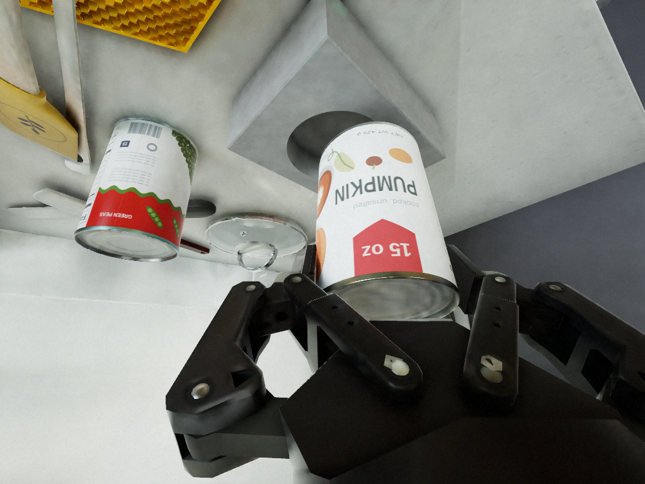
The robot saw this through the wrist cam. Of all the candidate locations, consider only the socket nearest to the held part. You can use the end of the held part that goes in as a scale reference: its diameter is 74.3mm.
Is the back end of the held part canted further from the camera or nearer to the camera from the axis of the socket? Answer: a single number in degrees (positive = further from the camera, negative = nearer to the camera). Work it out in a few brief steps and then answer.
If it were straight, the held part would be seen about 53° from end-on
It's seen about 40° from end-on
Its back end leans 53 - 40 = 13° nearer to the camera, so its leading end points further from the camera
=> -13
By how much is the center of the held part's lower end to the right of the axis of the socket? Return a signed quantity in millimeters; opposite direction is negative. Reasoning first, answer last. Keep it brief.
Leading end at (367, 166), socket at (335, 150)
Gap along the axis ≈ 22.1 mm
Pushed straight in, it lands at (365, 143)
Its miss has a component of 30.6 px to the right
Scale that way ≈ 1.27 px/mm
Offset = 30.6 / 1.27 = 24.1 mm
=> 24.1
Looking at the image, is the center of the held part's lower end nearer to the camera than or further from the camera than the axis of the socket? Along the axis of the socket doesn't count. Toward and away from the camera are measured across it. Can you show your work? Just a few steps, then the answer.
Leading end at (367, 166), socket at (335, 150)
Gap along the axis ≈ 22.1 mm
Pushed straight in, it lands at (365, 143)
Its miss has a component of 4.1 px nearer to the camera
Scale that way ≈ 0.87 px/mm
Offset = 4.1 / 0.87 = 4.7 mm
=> Nearer
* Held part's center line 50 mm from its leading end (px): (373, 217)
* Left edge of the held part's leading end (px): (319, 171)
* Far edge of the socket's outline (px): (339, 179)
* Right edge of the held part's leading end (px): (419, 160)
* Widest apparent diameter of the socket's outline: 99 px
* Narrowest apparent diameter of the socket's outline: 68 px
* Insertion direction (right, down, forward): [-0.02, -0.92, 0.38]
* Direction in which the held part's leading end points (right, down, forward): [0.02, -0.82, 0.57]
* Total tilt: 12 deg
